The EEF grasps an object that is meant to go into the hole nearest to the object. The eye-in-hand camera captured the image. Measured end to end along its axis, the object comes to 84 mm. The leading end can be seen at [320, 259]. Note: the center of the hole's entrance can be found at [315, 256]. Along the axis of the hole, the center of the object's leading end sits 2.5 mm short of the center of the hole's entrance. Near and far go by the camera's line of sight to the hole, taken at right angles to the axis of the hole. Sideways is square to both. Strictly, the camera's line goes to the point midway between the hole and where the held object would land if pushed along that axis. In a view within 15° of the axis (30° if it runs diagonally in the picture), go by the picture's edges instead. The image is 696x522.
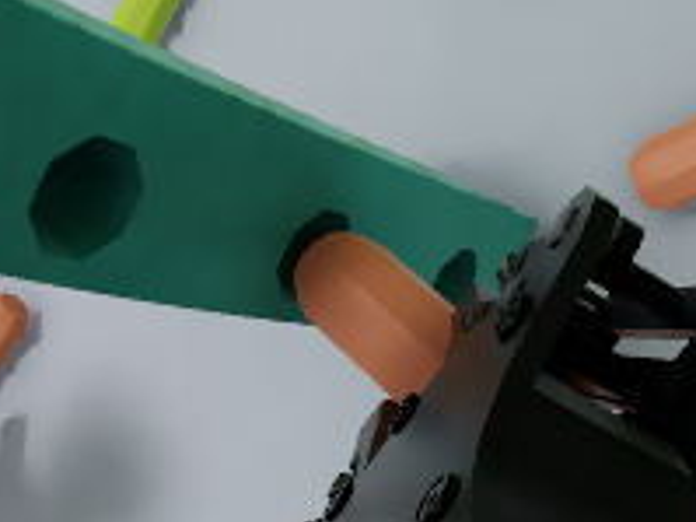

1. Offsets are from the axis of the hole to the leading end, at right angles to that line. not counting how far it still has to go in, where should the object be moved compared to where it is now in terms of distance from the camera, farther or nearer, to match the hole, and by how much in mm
farther, 2 mm

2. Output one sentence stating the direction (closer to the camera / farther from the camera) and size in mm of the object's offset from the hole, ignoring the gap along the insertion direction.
The object is 2 mm closer to the camera.

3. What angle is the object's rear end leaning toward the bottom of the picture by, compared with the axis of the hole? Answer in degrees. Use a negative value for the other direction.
+10

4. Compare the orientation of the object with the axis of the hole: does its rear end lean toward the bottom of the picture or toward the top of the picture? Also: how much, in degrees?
10° down

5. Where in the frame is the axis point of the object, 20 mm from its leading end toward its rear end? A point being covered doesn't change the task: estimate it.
[391, 323]

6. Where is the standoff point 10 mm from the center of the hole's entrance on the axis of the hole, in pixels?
[353, 279]

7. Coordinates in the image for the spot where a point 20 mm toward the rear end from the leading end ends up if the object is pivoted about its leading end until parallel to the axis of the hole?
[399, 306]

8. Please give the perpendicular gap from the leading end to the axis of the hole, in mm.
2
